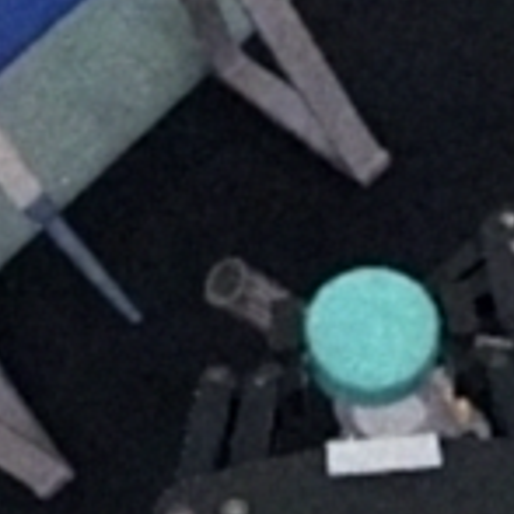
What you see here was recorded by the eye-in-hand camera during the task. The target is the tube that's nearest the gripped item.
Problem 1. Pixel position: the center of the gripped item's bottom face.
(371, 346)
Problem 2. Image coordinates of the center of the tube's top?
(383, 395)
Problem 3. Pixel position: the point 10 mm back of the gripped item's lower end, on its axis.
(371, 332)
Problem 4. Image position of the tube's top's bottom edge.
(384, 443)
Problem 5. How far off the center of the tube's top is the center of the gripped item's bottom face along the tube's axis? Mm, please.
Hard to tell from this far: about 7 to 31 mm. A closer look would settle it.
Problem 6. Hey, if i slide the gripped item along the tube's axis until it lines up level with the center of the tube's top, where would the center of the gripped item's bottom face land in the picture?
(389, 371)
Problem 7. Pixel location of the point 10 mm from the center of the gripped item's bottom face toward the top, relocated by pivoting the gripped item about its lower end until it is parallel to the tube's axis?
(361, 332)
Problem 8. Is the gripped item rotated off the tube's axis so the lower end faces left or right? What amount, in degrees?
14.5° left
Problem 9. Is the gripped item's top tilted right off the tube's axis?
yes
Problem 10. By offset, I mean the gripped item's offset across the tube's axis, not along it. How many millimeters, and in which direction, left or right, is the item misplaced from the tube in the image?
2 mm, right
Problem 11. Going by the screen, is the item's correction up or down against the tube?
The correction is down on the screen.
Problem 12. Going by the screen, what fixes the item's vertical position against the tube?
Bring it lower
